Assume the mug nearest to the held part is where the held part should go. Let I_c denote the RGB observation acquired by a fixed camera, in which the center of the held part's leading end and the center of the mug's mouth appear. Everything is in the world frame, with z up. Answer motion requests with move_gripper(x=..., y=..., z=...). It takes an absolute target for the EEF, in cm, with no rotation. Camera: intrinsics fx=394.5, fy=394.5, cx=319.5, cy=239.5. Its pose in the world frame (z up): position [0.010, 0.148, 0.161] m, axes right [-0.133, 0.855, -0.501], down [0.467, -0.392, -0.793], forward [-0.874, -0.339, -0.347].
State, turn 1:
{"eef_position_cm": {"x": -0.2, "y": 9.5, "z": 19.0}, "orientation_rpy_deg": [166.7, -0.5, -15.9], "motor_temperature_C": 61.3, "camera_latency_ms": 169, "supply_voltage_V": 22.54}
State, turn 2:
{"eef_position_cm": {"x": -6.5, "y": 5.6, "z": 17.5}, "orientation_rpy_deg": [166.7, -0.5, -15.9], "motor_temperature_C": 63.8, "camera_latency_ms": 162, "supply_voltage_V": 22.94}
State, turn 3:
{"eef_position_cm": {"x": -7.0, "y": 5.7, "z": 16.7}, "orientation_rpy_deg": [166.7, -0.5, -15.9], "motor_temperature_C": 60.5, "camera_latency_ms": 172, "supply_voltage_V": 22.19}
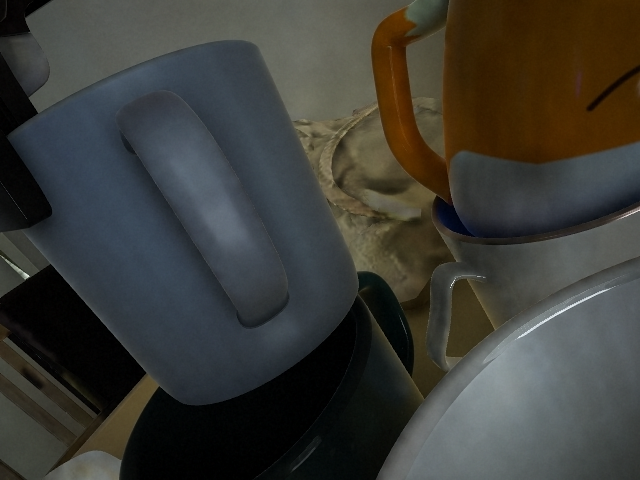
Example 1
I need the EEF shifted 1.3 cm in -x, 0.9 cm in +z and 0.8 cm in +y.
move_gripper(x=-8.3, y=6.5, z=17.6)

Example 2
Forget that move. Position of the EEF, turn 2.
{"x": -6.5, "y": 5.6, "z": 17.5}

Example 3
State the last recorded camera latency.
172 ms

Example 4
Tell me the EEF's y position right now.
5.7 cm
